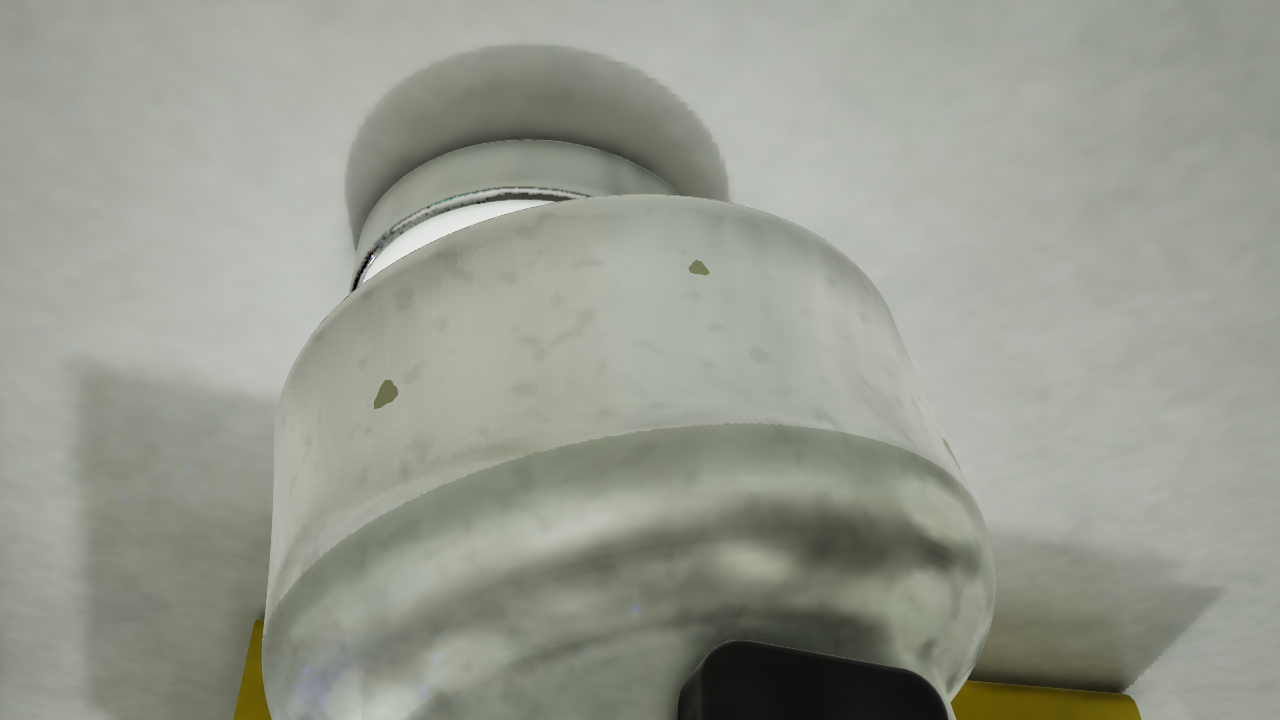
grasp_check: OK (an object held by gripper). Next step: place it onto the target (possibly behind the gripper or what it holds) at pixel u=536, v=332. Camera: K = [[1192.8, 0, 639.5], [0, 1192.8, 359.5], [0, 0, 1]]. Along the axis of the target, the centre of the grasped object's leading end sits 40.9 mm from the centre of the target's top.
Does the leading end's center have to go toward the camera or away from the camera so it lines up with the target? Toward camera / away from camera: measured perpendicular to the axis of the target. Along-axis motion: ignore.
away
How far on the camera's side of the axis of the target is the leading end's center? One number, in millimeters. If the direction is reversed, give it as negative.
32.9
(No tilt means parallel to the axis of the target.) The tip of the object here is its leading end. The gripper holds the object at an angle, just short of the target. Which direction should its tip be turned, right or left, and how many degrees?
Right, 10 degrees
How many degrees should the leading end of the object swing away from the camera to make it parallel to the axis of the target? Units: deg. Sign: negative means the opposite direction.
1
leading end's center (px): (592,404)
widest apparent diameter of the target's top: 372 px
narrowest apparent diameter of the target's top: 247 px
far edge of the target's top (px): (533,442)
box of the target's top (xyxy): [348, 193, 719, 441]
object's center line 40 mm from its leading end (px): (648,699)
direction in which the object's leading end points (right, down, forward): [-0.17, -0.78, 0.61]
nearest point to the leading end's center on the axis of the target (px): (522,537)
